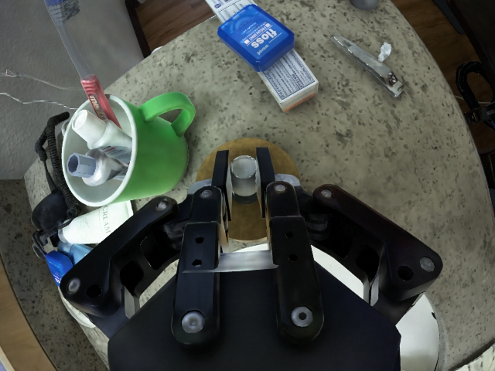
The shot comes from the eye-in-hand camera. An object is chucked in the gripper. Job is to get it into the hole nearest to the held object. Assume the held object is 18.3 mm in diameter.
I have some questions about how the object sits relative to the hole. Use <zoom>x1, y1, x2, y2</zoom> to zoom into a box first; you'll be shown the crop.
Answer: <zoom>190, 120, 290, 220</zoom>
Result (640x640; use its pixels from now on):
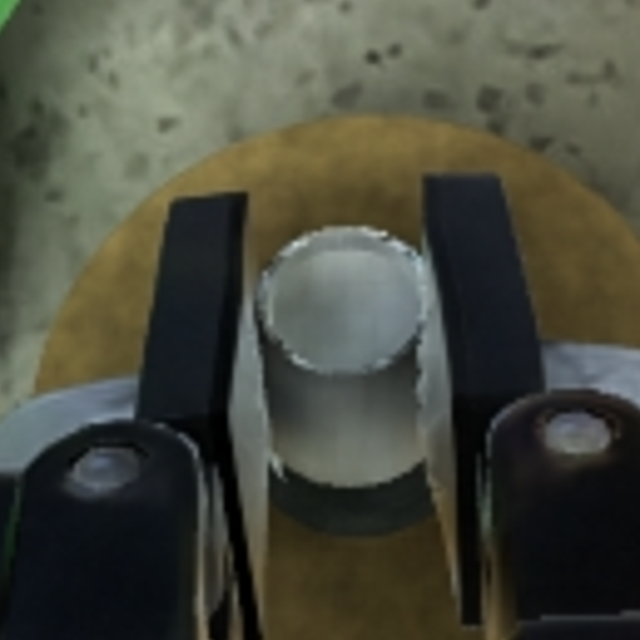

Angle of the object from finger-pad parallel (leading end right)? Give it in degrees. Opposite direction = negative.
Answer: 0

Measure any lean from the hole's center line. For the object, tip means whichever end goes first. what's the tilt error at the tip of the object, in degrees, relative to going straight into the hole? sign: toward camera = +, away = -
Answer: +9°

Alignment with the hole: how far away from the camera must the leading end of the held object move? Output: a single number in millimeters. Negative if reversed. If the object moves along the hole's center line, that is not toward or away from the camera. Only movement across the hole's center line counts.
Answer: +0.7

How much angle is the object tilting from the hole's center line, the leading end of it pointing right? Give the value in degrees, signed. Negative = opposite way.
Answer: -5

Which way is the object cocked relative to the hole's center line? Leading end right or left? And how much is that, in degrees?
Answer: Left, 5 degrees

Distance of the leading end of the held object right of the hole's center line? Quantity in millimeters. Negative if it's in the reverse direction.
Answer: -0.2

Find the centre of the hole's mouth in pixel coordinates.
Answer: (362, 420)

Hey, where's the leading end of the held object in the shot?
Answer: (353, 402)

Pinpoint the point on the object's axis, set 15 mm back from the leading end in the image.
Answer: (345, 323)

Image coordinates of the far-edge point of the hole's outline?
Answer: (333, 332)

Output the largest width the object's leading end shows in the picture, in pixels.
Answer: 195 px

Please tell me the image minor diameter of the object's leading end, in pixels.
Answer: 170 px

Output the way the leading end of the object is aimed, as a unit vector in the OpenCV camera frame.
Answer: [0.04, 0.44, 0.89]

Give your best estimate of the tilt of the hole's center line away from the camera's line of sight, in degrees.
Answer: 17 degrees

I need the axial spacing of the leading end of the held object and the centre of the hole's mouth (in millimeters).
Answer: 8.6 mm

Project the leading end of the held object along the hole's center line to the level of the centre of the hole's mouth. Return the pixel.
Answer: (361, 427)

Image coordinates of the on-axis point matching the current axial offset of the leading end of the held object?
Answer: (354, 395)
